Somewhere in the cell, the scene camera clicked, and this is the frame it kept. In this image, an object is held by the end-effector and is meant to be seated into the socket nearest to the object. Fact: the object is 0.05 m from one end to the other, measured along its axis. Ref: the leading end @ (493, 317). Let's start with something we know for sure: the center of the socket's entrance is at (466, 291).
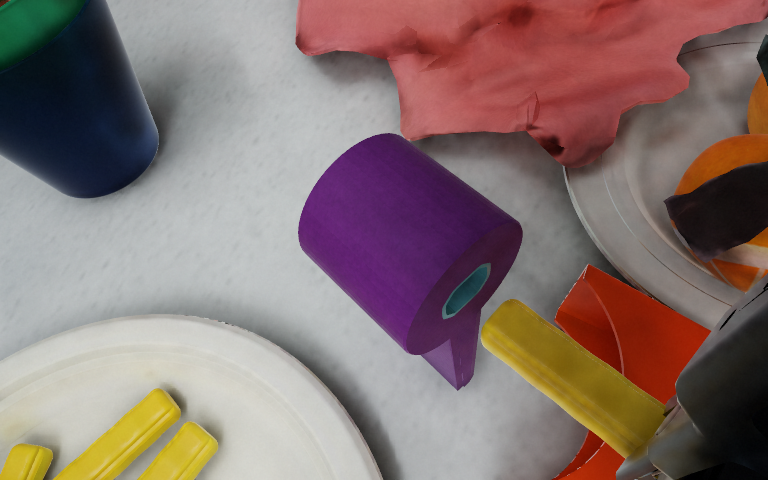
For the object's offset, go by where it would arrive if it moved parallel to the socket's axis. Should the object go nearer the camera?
Yes

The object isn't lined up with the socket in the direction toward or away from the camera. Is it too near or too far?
Too far

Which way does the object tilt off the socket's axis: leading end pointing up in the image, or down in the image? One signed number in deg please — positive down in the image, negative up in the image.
+3

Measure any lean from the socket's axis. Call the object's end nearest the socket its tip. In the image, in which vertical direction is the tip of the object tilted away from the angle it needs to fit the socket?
Down
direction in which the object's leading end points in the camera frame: [-0.72, -0.55, 0.43]
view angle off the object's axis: 78°
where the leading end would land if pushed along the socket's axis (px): (467, 295)
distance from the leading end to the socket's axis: 2 mm
